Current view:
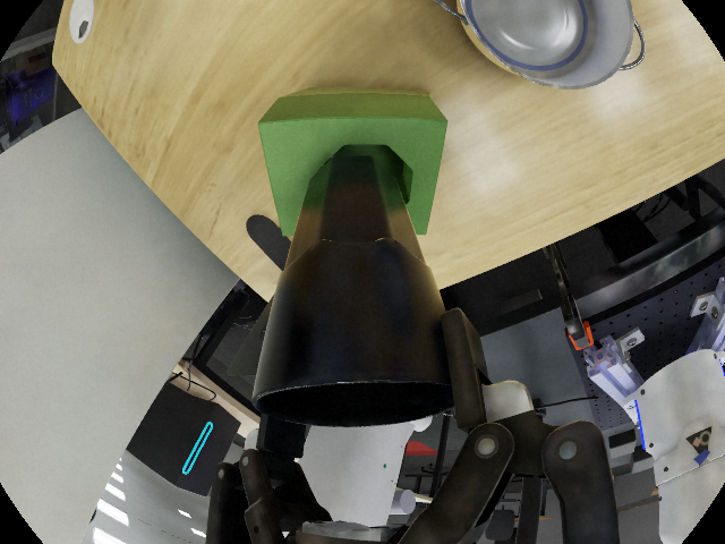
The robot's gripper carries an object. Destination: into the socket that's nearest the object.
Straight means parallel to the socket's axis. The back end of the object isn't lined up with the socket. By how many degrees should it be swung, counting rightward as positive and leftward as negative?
-2°
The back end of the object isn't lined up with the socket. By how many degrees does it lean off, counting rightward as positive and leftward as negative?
+2°
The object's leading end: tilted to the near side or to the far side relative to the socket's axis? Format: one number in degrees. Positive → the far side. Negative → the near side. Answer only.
-1
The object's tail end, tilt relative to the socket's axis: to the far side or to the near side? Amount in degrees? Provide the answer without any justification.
1 degree to the far side
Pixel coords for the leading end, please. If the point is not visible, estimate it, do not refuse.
(352, 191)
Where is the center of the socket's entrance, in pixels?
(365, 186)
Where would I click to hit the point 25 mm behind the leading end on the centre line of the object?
(353, 216)
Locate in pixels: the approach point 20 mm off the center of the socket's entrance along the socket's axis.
(365, 205)
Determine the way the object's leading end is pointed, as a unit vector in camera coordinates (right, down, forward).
[-0.05, -0.78, 0.63]
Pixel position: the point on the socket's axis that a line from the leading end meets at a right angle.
(365, 190)
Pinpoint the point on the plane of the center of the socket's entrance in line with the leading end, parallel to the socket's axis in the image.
(352, 187)
